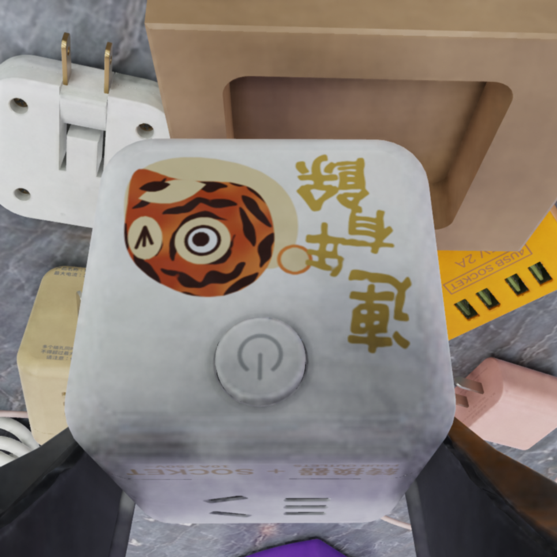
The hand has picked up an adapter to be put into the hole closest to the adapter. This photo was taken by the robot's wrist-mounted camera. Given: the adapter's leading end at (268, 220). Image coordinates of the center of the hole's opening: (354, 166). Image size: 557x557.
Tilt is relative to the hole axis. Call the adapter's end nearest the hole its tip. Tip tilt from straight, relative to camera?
4° away from the camera.
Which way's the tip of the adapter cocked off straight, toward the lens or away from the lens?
Away
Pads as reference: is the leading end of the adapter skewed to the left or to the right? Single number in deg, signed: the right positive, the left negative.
0
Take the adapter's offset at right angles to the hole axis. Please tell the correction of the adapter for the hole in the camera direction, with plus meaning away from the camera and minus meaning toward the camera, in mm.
+16 mm
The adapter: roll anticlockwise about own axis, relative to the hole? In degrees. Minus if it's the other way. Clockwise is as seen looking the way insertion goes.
1
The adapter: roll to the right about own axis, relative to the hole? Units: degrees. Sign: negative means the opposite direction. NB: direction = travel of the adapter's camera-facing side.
-1
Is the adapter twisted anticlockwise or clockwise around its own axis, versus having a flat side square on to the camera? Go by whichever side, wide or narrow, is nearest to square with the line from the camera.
anticlockwise
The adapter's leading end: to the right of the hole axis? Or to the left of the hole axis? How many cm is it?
left, 2.0 cm
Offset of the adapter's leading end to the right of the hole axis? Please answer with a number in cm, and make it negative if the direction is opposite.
-2.0
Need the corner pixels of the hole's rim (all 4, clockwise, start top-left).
(220, 75), (521, 82), (448, 230), (235, 226)
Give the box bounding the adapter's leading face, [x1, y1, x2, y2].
[127, 132, 402, 283]
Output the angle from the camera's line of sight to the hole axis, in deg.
56°
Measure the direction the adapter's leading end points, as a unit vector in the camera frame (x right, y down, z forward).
[-0.01, -0.88, 0.47]
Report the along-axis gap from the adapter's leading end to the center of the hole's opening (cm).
2.4 cm
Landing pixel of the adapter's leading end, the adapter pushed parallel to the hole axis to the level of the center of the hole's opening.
(270, 127)
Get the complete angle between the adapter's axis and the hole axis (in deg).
4°
